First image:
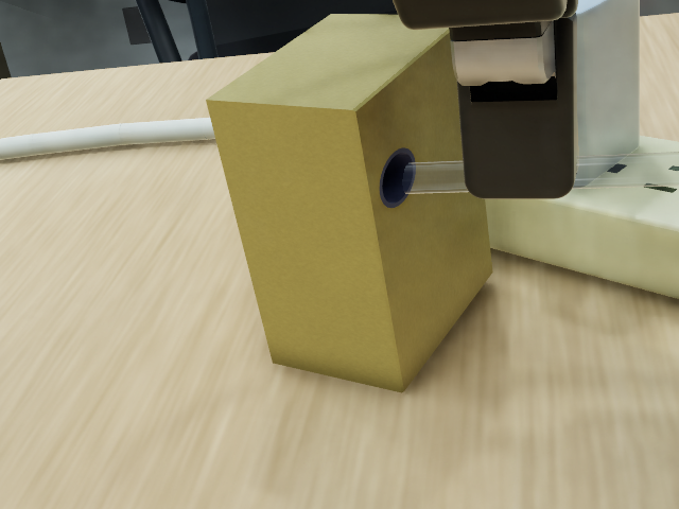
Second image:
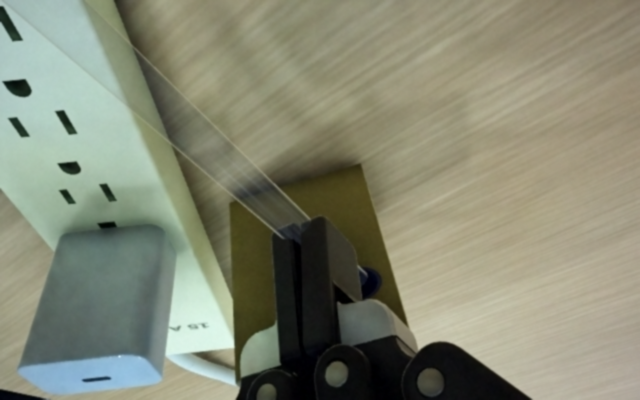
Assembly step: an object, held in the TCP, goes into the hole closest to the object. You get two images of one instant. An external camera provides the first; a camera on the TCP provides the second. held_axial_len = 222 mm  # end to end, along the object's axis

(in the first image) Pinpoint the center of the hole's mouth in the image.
(398, 177)

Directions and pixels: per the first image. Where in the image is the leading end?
(408, 178)

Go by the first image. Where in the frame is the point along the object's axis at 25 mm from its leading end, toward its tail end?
(523, 174)

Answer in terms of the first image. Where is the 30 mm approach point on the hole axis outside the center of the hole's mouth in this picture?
(527, 191)

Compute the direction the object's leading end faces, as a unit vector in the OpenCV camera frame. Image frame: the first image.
[-0.94, 0.01, 0.34]

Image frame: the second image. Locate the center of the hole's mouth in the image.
(355, 284)

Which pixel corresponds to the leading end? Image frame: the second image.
(353, 280)

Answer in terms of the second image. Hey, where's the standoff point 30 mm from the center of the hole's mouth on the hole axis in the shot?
(333, 231)

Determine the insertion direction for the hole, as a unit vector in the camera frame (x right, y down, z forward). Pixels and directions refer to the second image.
[0.26, 0.61, 0.75]

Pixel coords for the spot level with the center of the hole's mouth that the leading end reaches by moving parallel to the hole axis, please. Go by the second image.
(355, 284)

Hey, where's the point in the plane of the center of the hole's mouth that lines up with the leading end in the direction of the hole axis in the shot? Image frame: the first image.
(398, 177)

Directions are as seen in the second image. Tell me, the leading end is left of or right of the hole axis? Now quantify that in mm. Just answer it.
0.2 mm left

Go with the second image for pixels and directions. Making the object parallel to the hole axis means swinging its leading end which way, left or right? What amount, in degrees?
14° left

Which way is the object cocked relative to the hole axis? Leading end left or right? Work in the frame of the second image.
Right

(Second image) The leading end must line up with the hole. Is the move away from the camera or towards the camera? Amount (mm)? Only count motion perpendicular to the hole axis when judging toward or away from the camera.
0.0 mm
